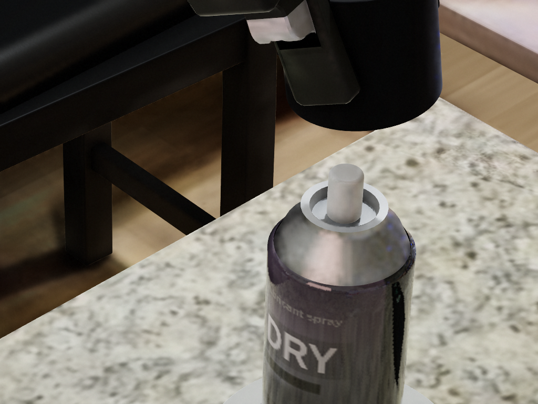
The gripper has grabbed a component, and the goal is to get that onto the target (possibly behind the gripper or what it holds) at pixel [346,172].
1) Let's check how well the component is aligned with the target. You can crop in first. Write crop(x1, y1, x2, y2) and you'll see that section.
crop(190, 0, 480, 290)
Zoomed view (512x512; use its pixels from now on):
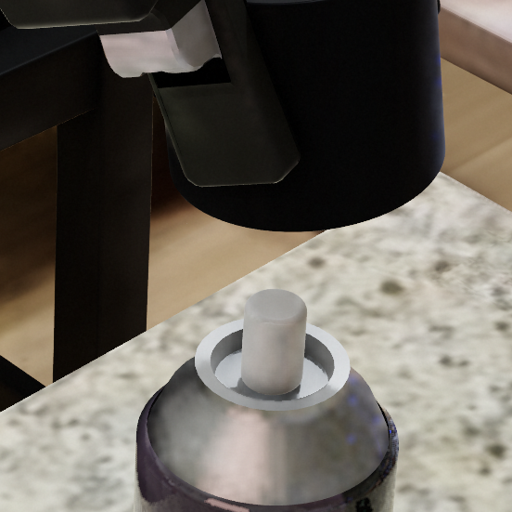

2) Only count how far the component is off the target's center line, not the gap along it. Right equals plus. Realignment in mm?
-4.0 mm

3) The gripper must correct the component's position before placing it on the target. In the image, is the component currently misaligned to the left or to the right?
To the right

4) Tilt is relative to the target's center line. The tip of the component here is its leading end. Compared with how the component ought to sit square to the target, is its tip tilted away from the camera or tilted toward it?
Toward it

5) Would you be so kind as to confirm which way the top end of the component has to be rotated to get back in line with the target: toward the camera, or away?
Toward

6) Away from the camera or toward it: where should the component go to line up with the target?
Toward it

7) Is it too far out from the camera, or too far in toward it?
Too far out from the camera, 2.9 mm.

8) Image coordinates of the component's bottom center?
[307, 156]

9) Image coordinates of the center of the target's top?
[276, 304]

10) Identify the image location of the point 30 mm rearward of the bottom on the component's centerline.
[295, 16]

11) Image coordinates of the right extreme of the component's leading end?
[445, 150]

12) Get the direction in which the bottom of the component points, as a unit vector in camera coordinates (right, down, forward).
[0.09, 0.82, 0.57]

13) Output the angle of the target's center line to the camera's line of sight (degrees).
54°

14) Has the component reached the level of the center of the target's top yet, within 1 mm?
no

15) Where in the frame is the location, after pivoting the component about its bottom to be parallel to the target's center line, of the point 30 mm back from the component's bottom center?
[316, 18]

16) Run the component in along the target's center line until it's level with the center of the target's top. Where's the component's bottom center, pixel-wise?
[297, 296]
